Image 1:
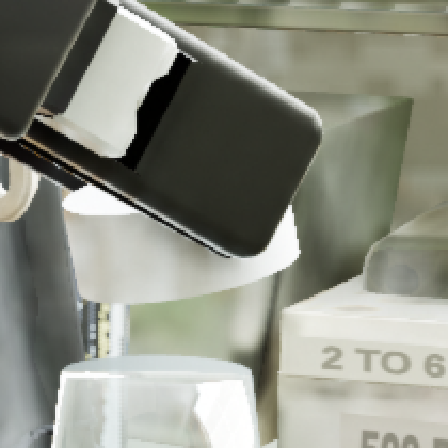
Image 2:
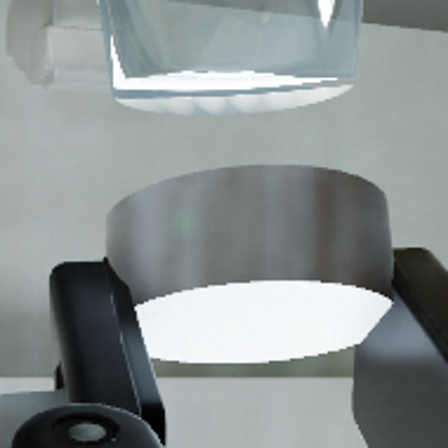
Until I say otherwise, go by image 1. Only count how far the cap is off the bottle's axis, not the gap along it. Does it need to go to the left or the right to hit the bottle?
left
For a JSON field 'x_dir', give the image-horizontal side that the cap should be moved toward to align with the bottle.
left
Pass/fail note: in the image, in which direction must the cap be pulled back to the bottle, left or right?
Left
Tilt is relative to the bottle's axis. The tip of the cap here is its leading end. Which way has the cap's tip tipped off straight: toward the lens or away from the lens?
Away from the lens, by 4°.
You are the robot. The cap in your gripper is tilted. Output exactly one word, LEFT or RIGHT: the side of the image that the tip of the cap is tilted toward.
RIGHT
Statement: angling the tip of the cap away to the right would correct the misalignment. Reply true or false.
false
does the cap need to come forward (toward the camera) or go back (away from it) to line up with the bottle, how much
forward, 3 mm
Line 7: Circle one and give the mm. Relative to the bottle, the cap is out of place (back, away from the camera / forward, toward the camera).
Back, away from the camera, 3 mm
